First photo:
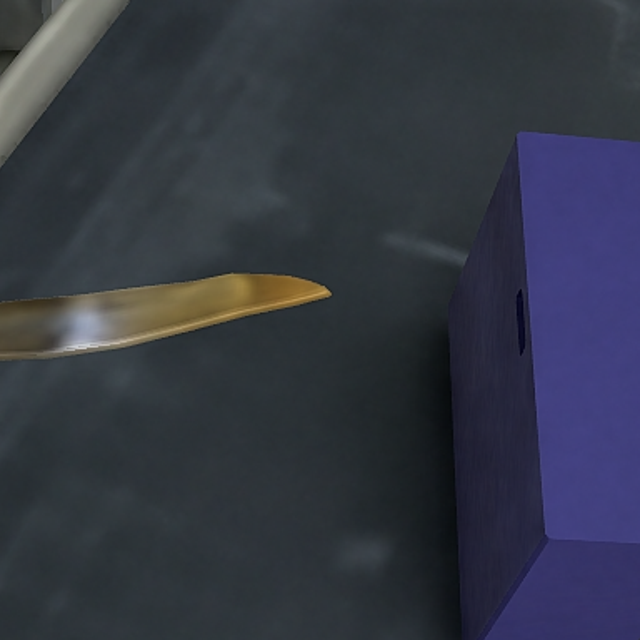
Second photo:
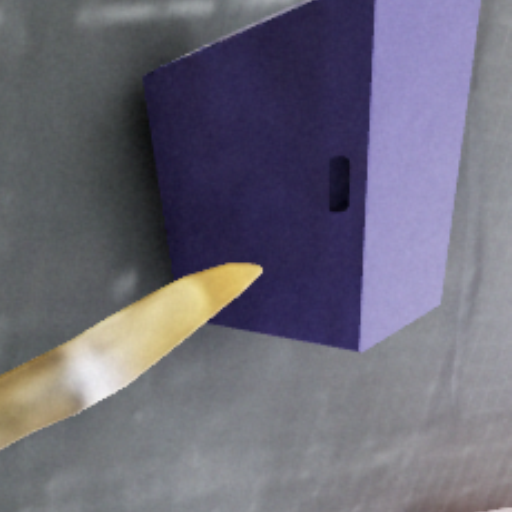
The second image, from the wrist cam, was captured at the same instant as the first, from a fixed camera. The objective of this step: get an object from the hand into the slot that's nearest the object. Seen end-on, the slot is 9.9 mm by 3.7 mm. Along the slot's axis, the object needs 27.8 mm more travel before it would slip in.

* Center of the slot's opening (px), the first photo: (520, 321)
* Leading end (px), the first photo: (331, 289)
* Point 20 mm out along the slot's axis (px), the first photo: (378, 310)
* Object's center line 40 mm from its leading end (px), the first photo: (25, 310)
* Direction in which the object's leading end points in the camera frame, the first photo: [1.00, -0.07, 0.04]
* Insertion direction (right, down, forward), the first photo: [0.99, 0.07, 0.16]
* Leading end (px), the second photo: (263, 265)
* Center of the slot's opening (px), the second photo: (339, 185)
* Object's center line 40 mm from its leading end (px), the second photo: (44, 381)
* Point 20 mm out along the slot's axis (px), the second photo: (254, 232)
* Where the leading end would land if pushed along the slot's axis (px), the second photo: (390, 193)
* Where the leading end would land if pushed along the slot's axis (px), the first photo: (536, 305)
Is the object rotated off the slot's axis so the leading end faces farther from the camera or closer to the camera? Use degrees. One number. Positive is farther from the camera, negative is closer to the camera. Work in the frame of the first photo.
-7
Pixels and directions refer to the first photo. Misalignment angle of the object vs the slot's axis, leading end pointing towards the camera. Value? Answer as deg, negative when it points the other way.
7
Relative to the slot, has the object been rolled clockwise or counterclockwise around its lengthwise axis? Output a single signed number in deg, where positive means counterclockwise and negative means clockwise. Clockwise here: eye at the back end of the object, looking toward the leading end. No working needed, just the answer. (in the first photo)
21
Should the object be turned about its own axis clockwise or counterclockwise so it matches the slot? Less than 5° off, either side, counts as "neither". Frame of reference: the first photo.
Clockwise
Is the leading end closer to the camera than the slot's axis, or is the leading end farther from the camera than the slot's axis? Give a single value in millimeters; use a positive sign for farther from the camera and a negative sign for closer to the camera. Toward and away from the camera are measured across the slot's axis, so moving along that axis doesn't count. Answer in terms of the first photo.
-8.2
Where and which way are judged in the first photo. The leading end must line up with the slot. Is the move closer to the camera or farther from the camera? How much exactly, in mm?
Farther, 8.2 mm
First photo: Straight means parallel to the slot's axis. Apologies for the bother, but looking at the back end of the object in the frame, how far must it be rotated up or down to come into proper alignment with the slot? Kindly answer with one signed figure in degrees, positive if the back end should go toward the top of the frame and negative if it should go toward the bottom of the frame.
+8°
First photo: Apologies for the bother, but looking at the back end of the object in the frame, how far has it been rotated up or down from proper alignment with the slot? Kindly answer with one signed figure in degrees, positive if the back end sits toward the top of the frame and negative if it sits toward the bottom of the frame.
-8°
